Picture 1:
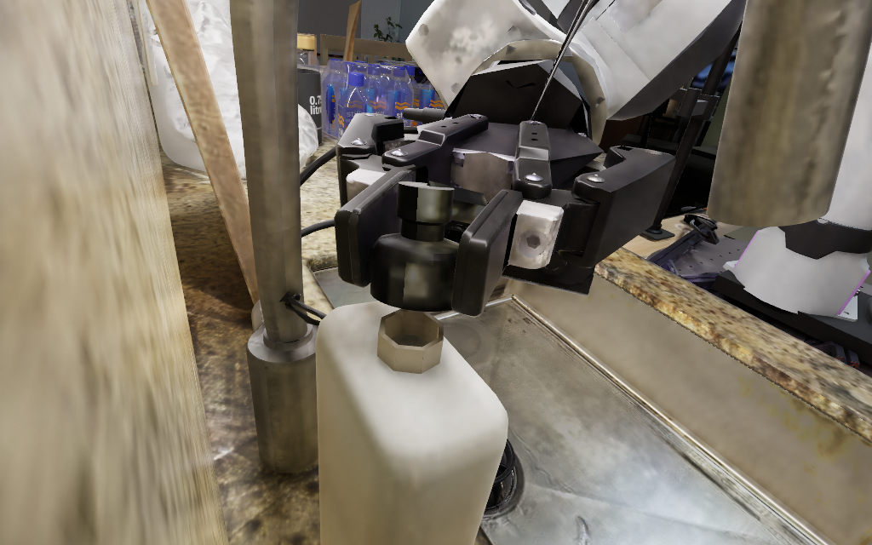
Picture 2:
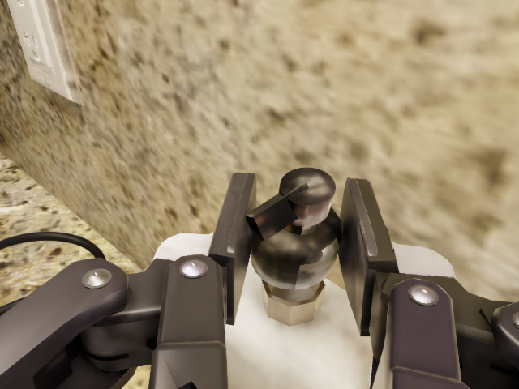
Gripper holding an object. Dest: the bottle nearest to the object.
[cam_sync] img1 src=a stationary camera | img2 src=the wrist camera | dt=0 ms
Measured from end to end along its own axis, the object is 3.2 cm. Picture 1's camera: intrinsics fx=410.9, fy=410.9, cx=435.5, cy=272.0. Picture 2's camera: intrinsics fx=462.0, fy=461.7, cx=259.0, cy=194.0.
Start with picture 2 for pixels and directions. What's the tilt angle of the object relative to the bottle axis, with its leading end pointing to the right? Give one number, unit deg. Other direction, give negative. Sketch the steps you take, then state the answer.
Leading end at (292, 255)
30 mm back along its center line: (307, 185)
If it were straight, that would be at (297, 171)
The difference has a component of 10.6 px to the right
At about 3.93 px/mm, that's 10.6 / 3.93 = 2.7 mm
Its rear end leans asin(2.7 / 30) = 5° that way, so its leading end points to the left
Answer: -5
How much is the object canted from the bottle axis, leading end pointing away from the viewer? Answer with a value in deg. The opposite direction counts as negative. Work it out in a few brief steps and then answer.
If it were straight, the object would be seen about 47° from end-on
It's seen about 36° from end-on
Its rear end leans 47 - 36 = 11° toward the viewer, so its leading end points away from the viewer
Answer: +11
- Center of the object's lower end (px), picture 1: (416, 296)
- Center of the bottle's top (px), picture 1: (411, 328)
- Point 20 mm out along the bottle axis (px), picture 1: (418, 268)
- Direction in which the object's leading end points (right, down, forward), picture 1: [-0.10, 0.95, 0.31]
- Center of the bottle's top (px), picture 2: (292, 281)
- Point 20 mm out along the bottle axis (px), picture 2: (295, 233)
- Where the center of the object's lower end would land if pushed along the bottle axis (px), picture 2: (291, 282)
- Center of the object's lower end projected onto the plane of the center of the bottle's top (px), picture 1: (413, 328)
